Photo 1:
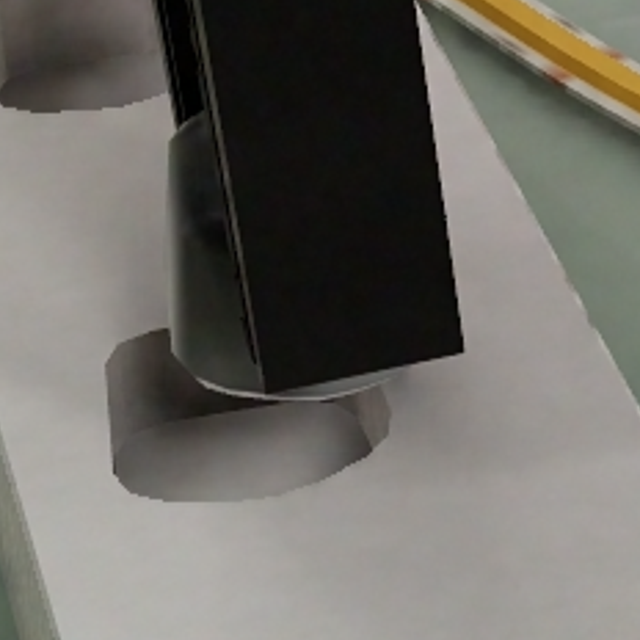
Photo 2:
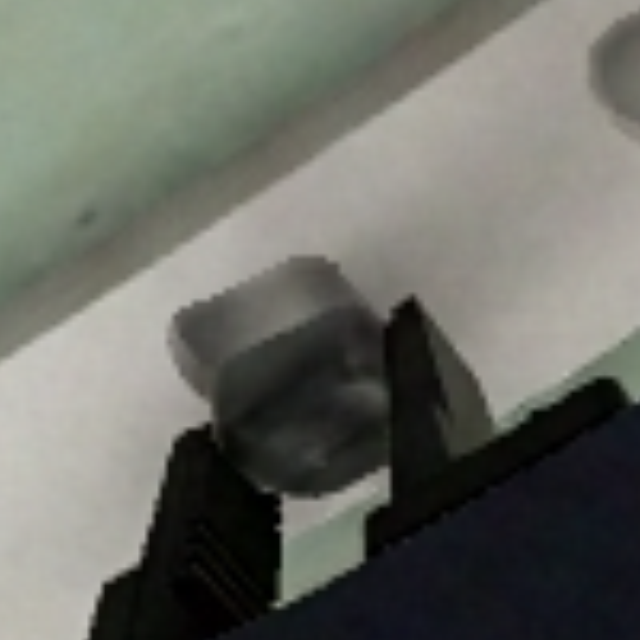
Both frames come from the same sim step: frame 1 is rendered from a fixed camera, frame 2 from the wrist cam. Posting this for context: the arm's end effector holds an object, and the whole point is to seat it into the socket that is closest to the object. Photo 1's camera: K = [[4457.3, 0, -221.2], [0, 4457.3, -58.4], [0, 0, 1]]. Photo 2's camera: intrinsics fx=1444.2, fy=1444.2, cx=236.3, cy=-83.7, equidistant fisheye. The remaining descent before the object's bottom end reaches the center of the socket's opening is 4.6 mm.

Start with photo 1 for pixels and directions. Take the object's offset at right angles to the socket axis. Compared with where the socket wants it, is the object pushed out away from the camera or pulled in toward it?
Pushed out
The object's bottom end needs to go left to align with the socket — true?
Yes
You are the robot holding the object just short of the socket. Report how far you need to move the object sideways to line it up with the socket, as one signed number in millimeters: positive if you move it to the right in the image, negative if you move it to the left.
-5 mm
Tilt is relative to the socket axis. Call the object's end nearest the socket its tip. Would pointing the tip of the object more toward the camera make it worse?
Yes
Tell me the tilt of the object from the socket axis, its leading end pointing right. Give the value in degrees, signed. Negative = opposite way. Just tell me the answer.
-8
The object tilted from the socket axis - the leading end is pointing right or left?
Left
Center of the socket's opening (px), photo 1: (238, 406)
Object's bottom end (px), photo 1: (288, 331)
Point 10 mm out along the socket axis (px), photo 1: (229, 298)
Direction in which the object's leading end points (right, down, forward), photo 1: [-0.02, 0.92, 0.40]
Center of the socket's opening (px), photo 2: (273, 342)
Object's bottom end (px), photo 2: (310, 373)
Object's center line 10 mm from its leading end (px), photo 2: (319, 419)
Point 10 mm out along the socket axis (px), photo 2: (273, 379)
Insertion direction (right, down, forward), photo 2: [0.03, -0.24, 0.97]
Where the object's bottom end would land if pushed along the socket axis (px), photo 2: (310, 356)
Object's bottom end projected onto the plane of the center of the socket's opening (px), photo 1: (292, 379)
